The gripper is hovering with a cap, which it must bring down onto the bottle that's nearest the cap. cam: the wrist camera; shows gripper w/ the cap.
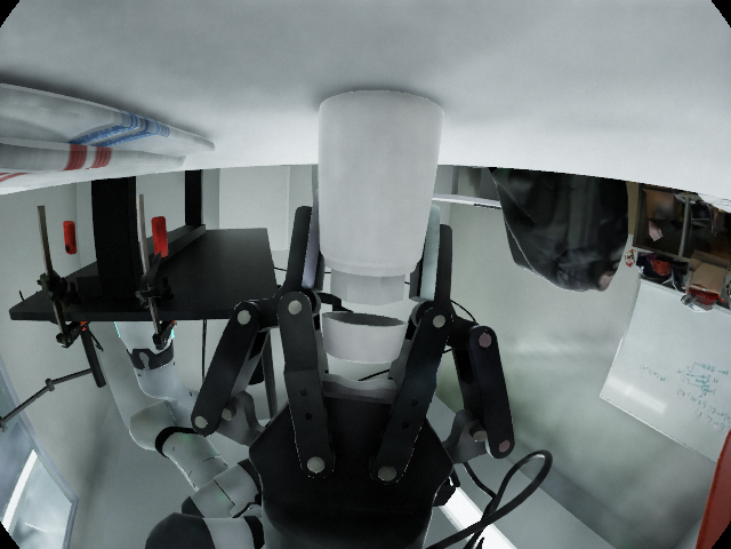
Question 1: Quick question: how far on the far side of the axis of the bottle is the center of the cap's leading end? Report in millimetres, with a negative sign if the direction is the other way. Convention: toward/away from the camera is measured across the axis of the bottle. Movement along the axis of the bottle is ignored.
-1.6
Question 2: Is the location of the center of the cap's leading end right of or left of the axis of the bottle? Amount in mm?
0.6 mm left
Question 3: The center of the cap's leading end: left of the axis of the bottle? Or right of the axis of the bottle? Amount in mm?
0.6 mm left
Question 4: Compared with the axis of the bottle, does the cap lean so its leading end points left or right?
Right
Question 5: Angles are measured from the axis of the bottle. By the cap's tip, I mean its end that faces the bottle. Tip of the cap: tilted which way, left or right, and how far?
2° to the right
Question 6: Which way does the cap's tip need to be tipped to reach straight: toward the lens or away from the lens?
Toward the lens, by 15°.
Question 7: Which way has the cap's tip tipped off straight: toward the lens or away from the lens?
Away from the lens, by 15°.
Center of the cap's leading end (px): (364, 318)
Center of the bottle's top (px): (367, 292)
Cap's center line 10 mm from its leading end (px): (362, 344)
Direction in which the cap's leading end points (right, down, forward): [0.10, -1.00, 0.00]
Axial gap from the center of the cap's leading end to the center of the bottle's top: 10.0 mm
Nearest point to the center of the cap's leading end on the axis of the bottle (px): (366, 317)
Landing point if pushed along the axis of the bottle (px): (366, 293)
